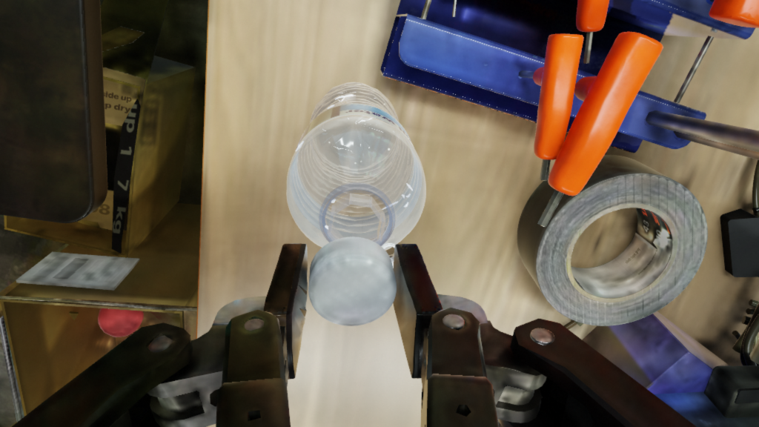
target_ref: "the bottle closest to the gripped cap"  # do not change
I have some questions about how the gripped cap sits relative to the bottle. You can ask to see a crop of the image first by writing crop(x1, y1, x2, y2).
crop(270, 160, 440, 330)
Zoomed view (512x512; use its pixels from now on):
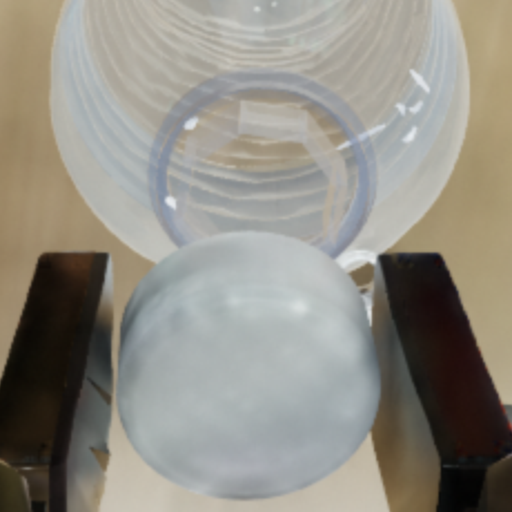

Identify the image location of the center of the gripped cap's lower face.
(245, 339)

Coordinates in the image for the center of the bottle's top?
(259, 205)

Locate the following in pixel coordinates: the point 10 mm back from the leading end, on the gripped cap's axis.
(248, 401)

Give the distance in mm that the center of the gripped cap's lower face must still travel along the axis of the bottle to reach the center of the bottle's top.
28.8 mm

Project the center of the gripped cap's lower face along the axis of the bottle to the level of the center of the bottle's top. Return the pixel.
(250, 222)

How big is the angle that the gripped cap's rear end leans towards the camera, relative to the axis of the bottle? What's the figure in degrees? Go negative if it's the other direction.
-8

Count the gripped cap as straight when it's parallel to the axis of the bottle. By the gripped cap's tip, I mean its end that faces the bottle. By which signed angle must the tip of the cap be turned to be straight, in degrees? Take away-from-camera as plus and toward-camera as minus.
+8°

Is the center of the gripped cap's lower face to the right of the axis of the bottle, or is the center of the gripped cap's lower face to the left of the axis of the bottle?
left

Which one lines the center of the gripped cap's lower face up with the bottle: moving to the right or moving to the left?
right

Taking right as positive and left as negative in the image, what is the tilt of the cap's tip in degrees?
-3°

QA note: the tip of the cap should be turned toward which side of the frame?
Right

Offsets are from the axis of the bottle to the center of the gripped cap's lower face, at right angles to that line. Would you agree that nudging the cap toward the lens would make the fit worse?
No

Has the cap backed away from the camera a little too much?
Yes

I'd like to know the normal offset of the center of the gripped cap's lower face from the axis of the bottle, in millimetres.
2.6 mm
